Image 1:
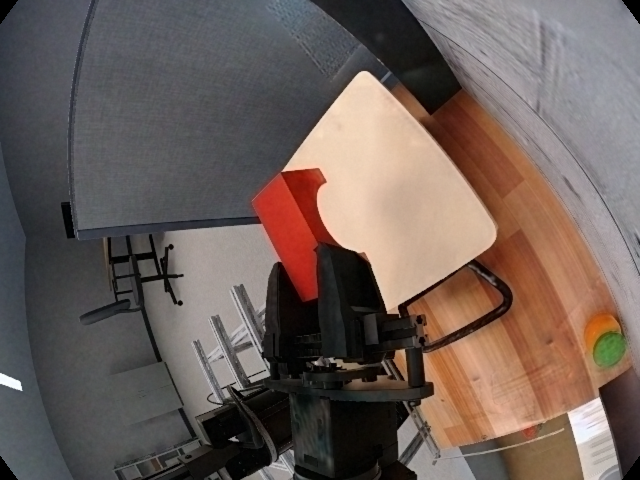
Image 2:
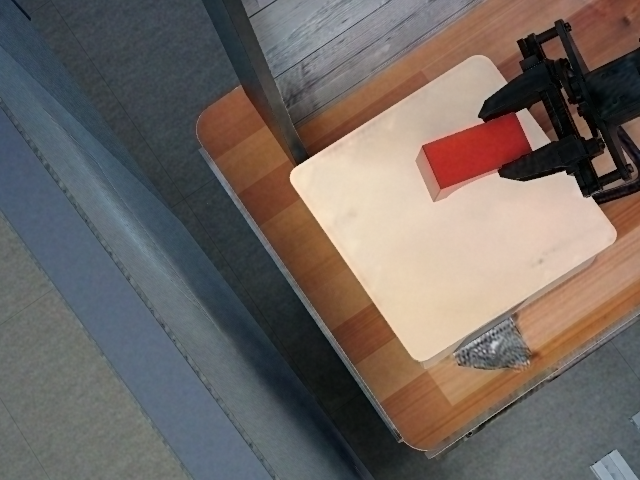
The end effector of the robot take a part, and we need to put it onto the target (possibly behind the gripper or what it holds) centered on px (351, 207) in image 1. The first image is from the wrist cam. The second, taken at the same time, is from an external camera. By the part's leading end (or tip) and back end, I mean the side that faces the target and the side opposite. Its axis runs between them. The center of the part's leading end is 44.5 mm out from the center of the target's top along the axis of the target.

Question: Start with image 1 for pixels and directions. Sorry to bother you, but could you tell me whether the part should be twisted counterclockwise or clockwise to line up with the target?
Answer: Counterclockwise
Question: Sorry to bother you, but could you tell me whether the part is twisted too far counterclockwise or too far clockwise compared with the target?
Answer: Clockwise
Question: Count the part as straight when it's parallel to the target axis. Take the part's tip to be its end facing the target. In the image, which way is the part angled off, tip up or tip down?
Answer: Tip up
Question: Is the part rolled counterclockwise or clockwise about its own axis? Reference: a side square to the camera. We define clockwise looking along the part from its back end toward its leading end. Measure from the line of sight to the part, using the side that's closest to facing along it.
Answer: Counterclockwise
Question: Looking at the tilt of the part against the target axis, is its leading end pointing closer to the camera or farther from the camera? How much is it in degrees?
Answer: Farther, 4°
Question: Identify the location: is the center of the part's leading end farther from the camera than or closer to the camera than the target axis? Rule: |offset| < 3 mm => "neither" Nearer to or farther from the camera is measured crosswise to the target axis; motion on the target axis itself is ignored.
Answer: Closer
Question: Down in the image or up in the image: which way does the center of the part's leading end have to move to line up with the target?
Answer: Up
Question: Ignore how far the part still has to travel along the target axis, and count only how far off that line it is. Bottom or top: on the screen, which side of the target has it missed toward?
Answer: bottom
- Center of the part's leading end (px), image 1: (328, 226)
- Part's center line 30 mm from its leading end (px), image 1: (291, 241)
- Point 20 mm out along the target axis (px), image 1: (333, 207)
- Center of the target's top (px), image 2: (450, 205)
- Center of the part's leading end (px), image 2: (469, 164)
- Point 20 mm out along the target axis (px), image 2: (450, 198)
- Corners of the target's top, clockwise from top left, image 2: (284, 173), (487, 44), (622, 237), (411, 372)
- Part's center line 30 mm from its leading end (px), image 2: (479, 149)
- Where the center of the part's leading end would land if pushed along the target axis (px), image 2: (468, 181)
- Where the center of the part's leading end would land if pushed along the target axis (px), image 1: (369, 223)
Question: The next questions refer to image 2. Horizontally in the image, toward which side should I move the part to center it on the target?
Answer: The left.
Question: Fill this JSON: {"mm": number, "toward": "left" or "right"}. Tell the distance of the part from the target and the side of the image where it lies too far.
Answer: {"mm": 11.8, "toward": "right"}
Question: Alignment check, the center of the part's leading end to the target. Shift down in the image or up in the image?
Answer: Down
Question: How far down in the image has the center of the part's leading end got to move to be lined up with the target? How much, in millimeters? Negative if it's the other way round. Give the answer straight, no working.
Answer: 14.9
